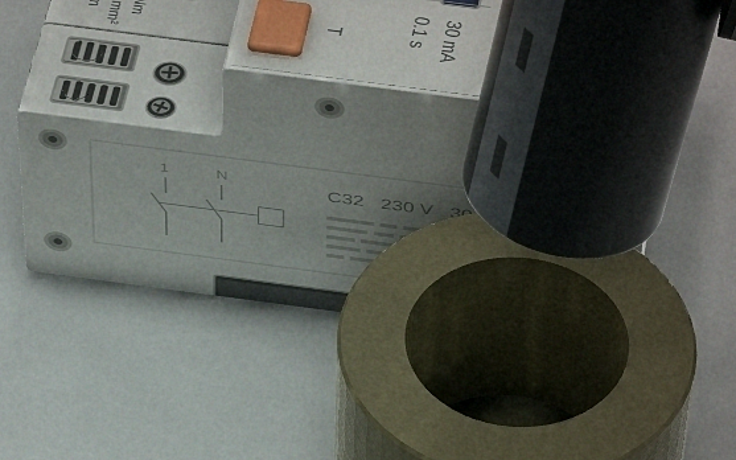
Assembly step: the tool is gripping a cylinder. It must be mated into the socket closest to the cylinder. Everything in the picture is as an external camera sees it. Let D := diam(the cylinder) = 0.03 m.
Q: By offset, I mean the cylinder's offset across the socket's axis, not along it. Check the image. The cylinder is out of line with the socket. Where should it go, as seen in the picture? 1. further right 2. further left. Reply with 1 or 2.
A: 2
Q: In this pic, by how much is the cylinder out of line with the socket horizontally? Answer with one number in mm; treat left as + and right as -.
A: -4.7 mm
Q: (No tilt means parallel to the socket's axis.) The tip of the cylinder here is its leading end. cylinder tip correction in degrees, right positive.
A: 7
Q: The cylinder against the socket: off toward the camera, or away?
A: away
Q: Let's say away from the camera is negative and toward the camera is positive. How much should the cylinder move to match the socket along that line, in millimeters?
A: +10.9 mm
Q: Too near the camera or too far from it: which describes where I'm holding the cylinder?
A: Too far from it.
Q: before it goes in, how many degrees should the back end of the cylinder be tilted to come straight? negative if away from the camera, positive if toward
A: +9°
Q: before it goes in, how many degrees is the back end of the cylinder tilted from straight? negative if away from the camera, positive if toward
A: -9°
